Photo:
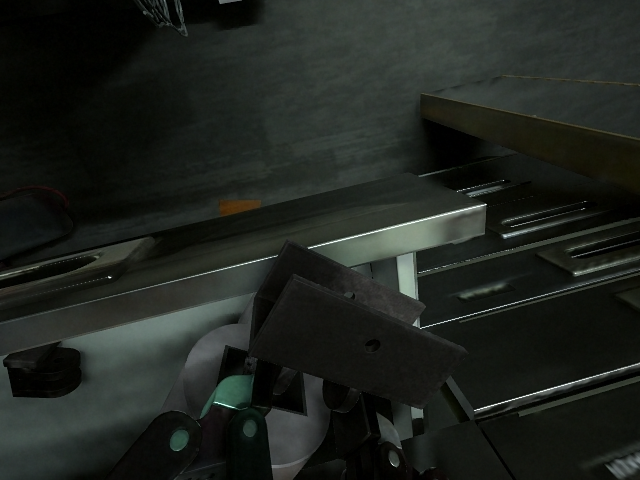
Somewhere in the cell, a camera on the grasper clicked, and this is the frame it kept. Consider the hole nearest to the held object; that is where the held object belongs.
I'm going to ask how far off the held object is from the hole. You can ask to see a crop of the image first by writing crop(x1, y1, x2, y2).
crop(140, 150, 470, 480)
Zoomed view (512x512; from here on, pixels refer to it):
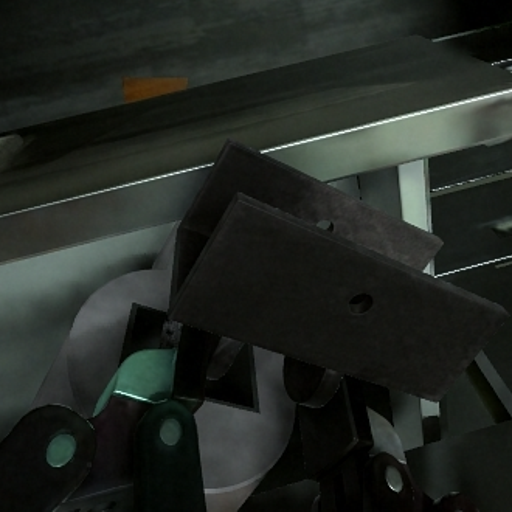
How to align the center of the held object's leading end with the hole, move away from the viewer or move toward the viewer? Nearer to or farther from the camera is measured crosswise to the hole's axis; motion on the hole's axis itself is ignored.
away
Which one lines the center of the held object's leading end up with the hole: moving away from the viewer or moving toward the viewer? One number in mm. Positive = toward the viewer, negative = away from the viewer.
-13
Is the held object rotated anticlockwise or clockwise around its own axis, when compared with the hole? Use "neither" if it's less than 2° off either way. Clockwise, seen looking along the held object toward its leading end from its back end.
neither
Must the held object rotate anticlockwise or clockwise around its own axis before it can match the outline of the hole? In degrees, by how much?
anticlockwise, 1°
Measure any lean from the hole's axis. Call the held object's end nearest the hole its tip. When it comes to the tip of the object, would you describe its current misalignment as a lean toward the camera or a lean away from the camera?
Toward
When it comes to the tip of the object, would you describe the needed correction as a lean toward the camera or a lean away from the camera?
Away
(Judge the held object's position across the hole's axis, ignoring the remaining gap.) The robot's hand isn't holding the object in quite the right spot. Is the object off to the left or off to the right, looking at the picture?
It's off to the right.
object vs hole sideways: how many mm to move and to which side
16 mm, left
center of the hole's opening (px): [193, 355]
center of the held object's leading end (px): [246, 373]
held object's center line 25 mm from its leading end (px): [290, 307]
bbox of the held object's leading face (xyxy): [186, 340, 304, 407]
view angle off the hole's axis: 46°
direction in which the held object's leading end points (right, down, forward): [-0.49, 0.84, 0.22]
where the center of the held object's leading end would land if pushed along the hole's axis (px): [215, 417]
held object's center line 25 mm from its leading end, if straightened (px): [290, 311]
